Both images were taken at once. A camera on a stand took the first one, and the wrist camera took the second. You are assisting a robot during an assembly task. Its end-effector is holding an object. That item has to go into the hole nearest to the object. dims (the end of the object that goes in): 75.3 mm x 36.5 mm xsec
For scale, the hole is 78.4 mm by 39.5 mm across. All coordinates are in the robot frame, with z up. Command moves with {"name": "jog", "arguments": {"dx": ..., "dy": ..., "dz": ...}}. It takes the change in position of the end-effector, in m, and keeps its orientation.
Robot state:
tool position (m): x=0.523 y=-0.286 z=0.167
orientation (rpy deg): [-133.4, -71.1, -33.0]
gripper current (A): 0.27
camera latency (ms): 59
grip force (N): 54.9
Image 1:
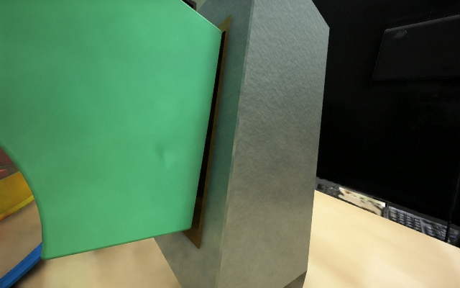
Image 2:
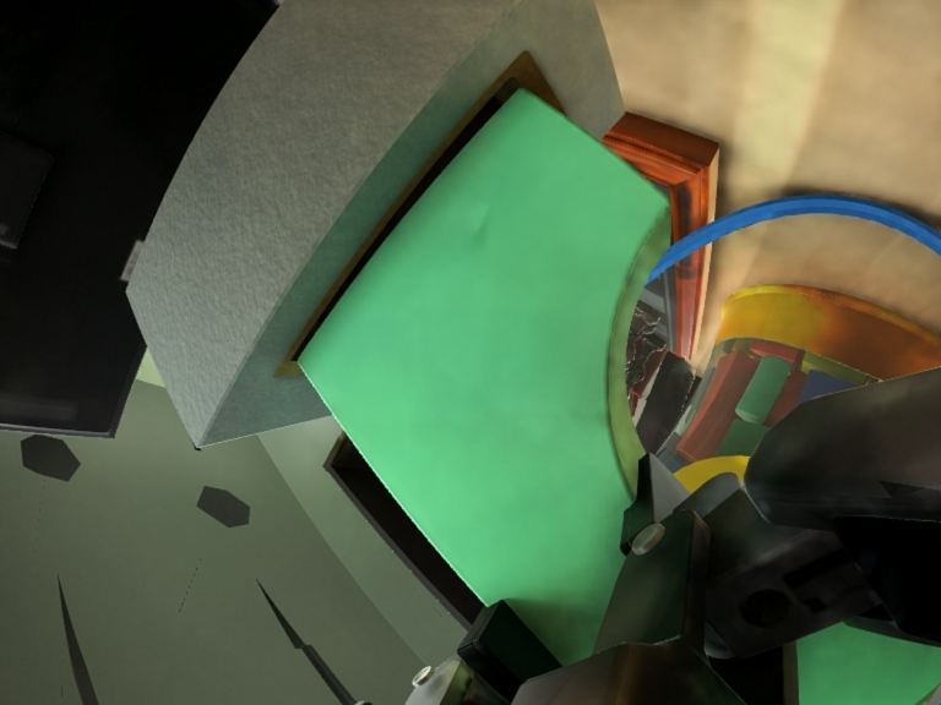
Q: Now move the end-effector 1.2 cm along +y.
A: {"name": "jog", "arguments": {"dx": 0.000, "dy": 0.012, "dz": 0.000}}
